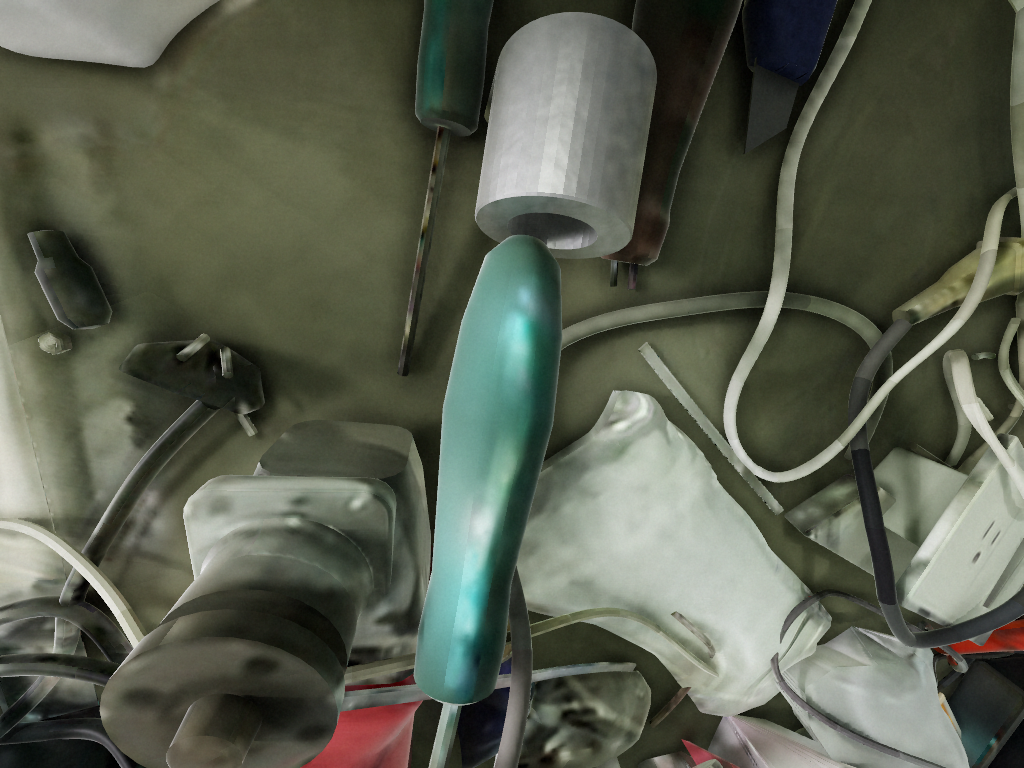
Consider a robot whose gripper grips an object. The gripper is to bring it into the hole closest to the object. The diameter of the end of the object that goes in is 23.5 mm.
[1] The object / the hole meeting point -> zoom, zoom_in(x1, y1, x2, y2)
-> zoom_in(340, 160, 720, 540)
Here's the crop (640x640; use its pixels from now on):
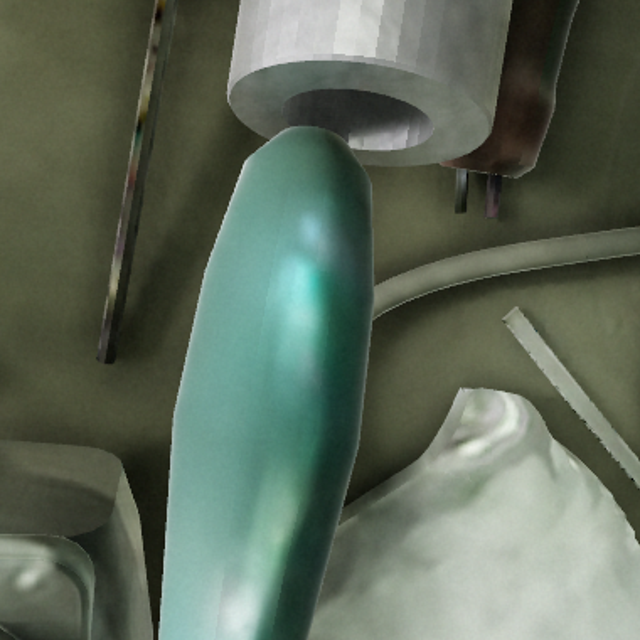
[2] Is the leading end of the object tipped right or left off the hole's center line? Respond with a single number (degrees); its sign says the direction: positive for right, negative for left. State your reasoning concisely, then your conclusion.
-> Leading end at (316, 138)
50 mm back along its center line: (262, 433)
If it were straight, that would be at (271, 434)
The difference has a component of 7.4 px left
At about 6.18 px/mm, that's 7.4 / 6.18 = 1.2 mm
Its rear end leans asin(1.2 / 50) = 1° that way, so its leading end points right
So: 1
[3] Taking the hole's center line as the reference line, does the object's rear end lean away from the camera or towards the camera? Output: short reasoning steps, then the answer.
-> If it were straight, the object would be seen about 71° from end-on
It's seen about 61° from end-on
Its rear end leans 71 - 61 = 10° towards the camera, so its leading end points away from the camera
So: towards
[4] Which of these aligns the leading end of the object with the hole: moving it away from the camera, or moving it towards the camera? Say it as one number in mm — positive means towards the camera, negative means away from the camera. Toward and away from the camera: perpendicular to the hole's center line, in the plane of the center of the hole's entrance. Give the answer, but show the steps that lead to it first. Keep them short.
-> Leading end at (316, 138), hole at (356, 122)
Gap along the axis ≈ 1.4 mm
Pushed straight in, it lands at (318, 130)
Its miss has a component of 13.2 px away from the camera
Scale that way ≈ 2.27 px/mm
Offset = 13.2 / 2.27 = 5.8 mm
So: 5.8
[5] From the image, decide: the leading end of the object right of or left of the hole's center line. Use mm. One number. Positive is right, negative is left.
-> -6.0
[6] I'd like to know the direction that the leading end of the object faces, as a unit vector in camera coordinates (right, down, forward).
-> [0.18, -0.97, 0.16]
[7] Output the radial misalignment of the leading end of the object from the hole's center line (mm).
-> 8.3 mm
